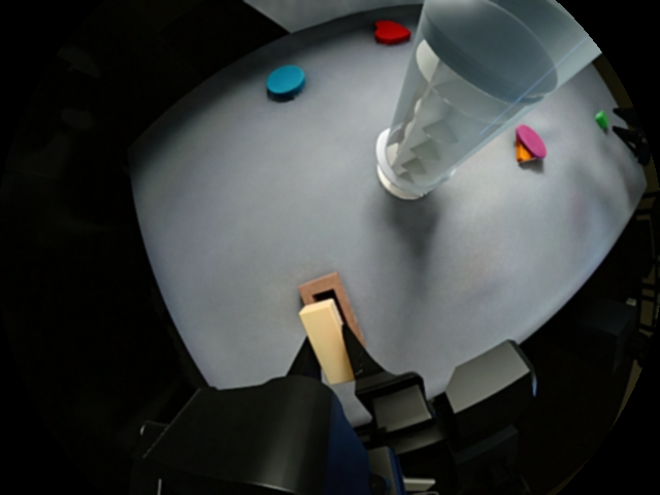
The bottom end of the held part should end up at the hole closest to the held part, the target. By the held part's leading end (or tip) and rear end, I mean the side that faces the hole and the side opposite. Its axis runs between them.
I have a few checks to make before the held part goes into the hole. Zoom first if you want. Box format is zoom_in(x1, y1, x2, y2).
zoom_in(240, 220, 410, 390)
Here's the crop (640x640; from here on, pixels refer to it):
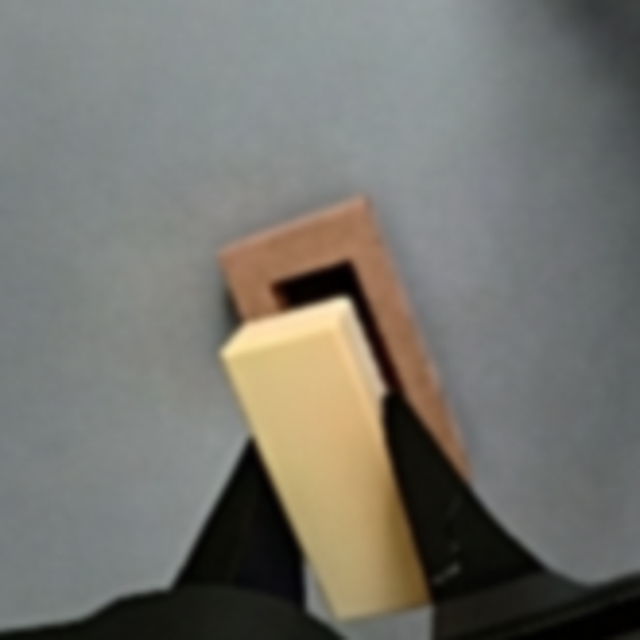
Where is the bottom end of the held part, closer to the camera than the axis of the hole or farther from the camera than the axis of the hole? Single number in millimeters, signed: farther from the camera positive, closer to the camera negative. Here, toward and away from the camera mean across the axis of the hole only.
-13
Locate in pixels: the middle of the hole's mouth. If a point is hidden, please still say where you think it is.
(349, 367)
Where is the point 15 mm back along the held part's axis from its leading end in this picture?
(342, 471)
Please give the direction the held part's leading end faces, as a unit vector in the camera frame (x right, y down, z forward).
[0.10, 0.02, 0.99]
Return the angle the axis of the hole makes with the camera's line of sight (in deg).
19
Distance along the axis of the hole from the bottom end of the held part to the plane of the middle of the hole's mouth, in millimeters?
Hard to tell from this far: about 59 to 86 mm. A closer look would settle it.
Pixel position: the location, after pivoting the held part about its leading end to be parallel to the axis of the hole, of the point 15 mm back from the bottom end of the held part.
(342, 473)
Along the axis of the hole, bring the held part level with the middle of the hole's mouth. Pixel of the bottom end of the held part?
(375, 332)
